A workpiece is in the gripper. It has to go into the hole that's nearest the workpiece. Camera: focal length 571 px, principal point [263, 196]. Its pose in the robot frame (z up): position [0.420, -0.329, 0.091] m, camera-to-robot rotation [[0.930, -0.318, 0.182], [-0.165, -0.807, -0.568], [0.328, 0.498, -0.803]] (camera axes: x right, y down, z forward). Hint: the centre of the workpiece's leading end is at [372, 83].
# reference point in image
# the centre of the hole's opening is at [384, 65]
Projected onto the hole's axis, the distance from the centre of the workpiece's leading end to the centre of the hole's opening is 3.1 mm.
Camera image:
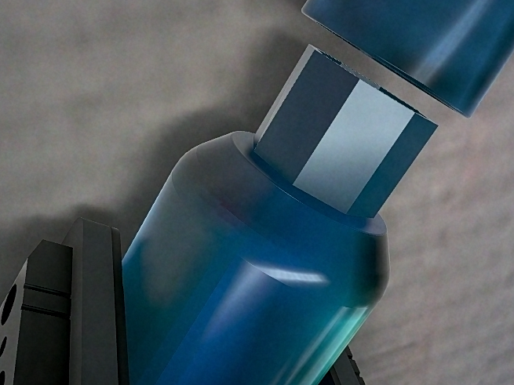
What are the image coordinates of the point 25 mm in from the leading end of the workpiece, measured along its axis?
[287, 215]
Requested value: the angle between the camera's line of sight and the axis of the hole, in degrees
90
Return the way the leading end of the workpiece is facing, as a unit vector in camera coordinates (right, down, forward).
[0.50, -0.82, -0.28]
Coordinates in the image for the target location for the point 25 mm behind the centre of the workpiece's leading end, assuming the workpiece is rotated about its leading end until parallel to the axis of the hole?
[285, 214]
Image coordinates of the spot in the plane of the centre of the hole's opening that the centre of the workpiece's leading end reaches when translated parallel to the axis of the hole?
[384, 65]
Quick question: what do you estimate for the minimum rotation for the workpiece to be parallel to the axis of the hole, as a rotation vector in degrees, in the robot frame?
[0, 0, -1]
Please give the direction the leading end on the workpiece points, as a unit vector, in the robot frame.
[0.68, 0.74, -0.01]
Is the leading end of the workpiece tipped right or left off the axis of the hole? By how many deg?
1° left
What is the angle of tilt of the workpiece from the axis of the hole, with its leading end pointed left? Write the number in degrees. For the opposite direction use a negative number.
1
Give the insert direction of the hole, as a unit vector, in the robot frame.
[0.69, 0.73, 0.00]
